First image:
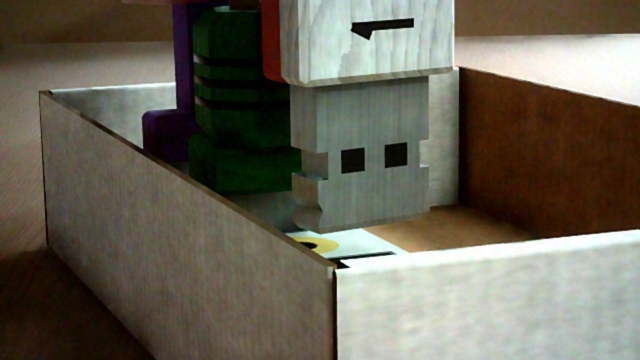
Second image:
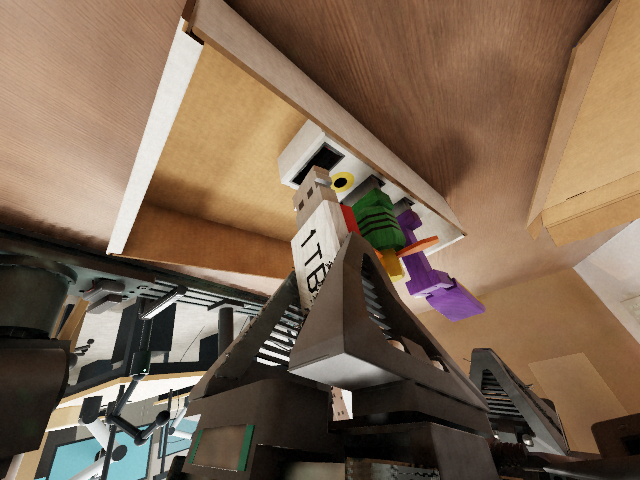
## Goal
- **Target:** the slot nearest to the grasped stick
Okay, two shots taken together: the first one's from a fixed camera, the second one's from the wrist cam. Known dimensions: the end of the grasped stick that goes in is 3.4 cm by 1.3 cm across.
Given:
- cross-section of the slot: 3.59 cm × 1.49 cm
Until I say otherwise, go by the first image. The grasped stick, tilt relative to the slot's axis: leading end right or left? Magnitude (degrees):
0°
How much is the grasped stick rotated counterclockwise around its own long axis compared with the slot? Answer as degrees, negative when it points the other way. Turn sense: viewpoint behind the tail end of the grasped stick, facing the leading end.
10
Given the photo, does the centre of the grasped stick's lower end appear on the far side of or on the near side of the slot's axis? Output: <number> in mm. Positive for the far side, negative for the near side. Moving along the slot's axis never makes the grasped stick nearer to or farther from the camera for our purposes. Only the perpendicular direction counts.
-2.2
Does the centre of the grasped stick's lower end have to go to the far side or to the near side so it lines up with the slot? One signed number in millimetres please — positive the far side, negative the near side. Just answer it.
2.2
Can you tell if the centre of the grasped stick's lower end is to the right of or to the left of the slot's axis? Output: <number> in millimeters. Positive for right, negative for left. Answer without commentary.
7.7
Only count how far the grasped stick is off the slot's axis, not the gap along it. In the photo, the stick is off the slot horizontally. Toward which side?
The right side
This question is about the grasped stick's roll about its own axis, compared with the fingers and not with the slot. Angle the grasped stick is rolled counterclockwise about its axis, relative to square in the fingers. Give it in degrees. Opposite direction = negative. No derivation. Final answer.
10
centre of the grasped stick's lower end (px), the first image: (361, 222)
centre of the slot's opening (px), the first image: (332, 267)
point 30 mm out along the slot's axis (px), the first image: (330, 154)
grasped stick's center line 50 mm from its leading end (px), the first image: (359, 29)
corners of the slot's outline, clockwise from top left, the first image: (250, 267), (387, 253), (415, 267), (273, 283)
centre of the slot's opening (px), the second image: (316, 169)
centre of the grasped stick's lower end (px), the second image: (309, 183)
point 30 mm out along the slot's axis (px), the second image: (324, 198)
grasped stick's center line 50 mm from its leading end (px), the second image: (322, 239)
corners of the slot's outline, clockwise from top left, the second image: (324, 144), (342, 156), (309, 189), (292, 181)
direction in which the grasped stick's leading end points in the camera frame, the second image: [-0.19, -0.83, 0.52]
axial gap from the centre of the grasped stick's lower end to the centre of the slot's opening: 12.3 mm
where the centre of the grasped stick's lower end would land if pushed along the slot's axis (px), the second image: (306, 172)
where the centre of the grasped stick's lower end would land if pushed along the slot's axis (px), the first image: (362, 269)
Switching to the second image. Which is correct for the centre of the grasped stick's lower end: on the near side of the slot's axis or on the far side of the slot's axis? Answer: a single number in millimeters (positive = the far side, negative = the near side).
0.1
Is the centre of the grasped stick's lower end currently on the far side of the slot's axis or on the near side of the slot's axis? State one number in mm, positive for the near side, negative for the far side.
-0.1
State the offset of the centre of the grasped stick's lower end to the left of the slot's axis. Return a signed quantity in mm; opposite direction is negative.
8.0
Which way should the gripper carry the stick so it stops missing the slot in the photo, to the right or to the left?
It should carry it to the right.
